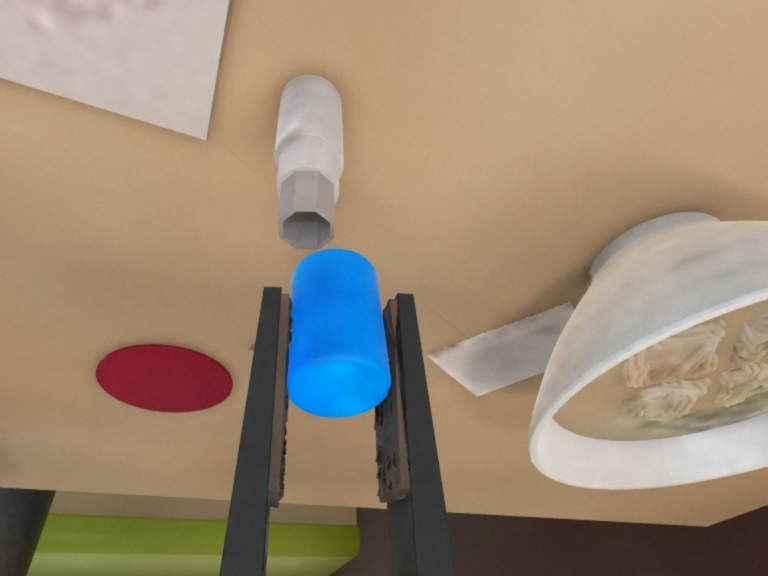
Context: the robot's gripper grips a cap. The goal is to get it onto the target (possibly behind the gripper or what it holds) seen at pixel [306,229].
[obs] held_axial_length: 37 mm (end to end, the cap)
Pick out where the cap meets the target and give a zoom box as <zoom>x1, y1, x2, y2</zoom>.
<zoom>170, 160, 510, 500</zoom>
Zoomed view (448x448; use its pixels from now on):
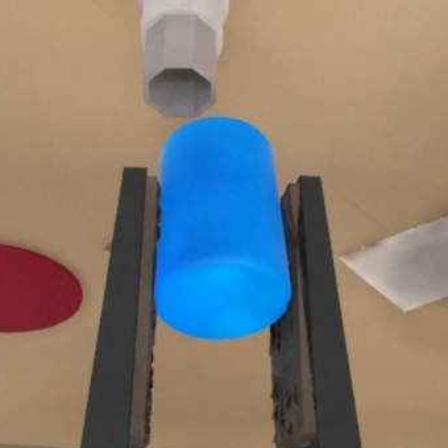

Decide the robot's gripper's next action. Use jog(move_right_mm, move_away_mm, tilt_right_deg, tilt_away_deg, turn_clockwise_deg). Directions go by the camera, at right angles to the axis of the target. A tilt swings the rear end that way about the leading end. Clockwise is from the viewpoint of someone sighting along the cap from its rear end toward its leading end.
jog(-8.6, 4.0, -1, 6, 0)

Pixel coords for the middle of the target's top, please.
(180, 91)

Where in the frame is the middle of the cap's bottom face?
(217, 159)

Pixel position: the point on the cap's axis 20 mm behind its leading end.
(220, 229)

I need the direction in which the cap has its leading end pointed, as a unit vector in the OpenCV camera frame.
[-0.10, -0.68, 0.72]

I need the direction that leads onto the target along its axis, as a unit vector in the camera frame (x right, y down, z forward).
[-0.08, -0.75, 0.65]

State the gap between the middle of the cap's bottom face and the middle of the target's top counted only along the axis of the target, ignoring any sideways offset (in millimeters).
26

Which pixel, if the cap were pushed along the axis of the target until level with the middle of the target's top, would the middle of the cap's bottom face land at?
(216, 80)

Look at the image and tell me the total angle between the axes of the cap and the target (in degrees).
6
